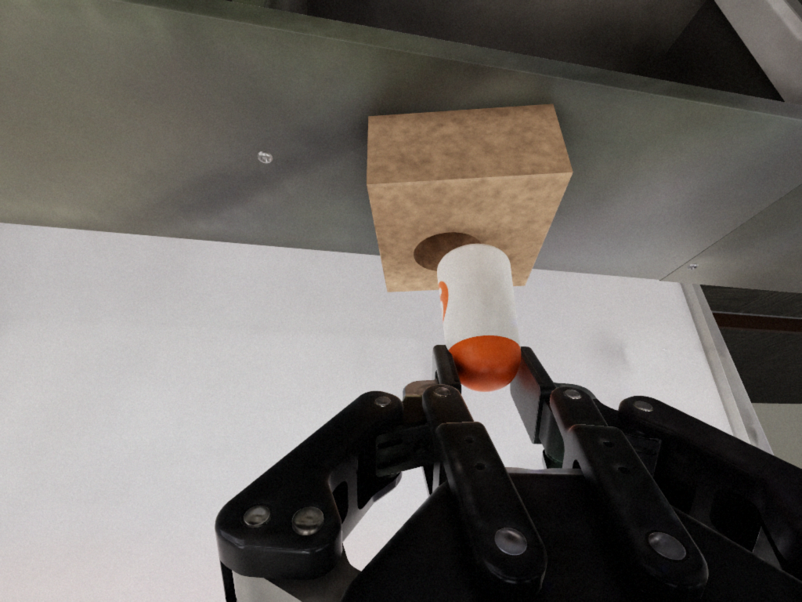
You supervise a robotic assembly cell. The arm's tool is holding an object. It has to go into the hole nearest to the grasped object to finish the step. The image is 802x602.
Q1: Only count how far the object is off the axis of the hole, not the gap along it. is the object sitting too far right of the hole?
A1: yes
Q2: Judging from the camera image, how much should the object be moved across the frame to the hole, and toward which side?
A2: 11 mm toward the left
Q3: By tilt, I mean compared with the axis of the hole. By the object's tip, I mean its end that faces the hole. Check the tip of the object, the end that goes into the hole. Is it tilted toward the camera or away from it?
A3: Away from it
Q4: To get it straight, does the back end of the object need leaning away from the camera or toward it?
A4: Away from the camera
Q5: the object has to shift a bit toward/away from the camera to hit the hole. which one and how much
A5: away, 6 mm
